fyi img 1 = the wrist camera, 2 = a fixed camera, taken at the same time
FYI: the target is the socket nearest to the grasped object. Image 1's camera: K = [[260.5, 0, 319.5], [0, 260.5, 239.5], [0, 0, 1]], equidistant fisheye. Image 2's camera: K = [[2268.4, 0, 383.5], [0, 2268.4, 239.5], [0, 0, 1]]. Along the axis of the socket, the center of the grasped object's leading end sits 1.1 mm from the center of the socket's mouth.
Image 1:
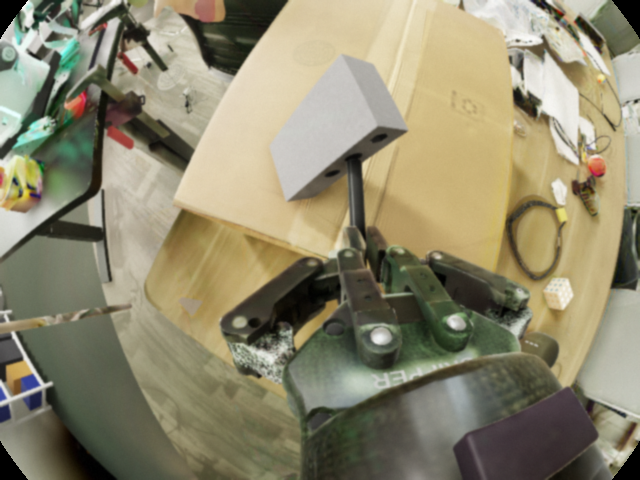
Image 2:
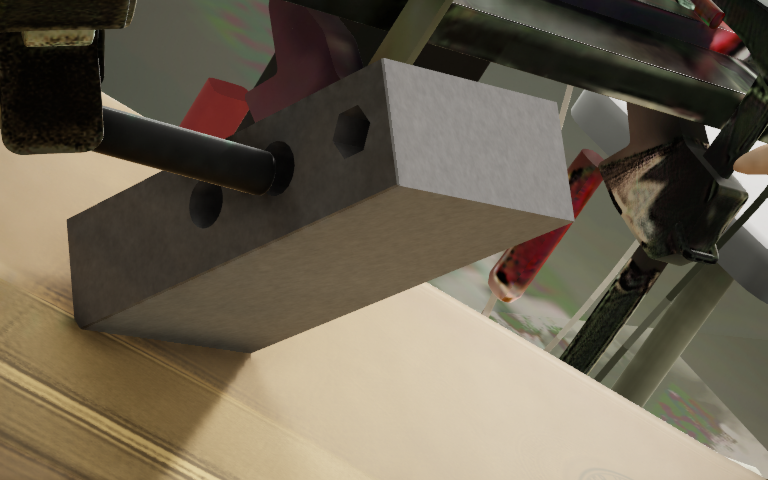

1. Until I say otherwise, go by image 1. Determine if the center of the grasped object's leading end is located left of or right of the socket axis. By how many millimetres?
Left, 0.3 mm
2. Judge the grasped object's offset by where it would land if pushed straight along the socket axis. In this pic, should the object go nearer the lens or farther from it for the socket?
Nearer
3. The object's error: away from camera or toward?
Away from the camera.
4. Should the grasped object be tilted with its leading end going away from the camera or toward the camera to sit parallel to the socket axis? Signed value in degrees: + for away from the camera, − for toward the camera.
1
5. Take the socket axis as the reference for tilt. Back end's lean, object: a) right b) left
b
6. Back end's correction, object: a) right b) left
a
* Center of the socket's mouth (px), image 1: (353, 157)
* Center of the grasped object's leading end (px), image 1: (353, 160)
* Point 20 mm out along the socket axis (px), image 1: (363, 183)
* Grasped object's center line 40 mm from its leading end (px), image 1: (357, 217)
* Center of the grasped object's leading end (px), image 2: (268, 175)
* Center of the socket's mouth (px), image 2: (276, 168)
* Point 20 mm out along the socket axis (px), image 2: (210, 155)
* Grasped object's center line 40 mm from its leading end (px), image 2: (113, 132)
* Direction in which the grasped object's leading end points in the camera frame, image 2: [0.86, 0.23, 0.46]
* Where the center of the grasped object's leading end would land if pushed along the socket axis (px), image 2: (272, 176)
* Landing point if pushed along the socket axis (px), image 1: (353, 158)
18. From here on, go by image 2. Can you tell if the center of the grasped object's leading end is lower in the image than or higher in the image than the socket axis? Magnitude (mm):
Lower, 2.0 mm
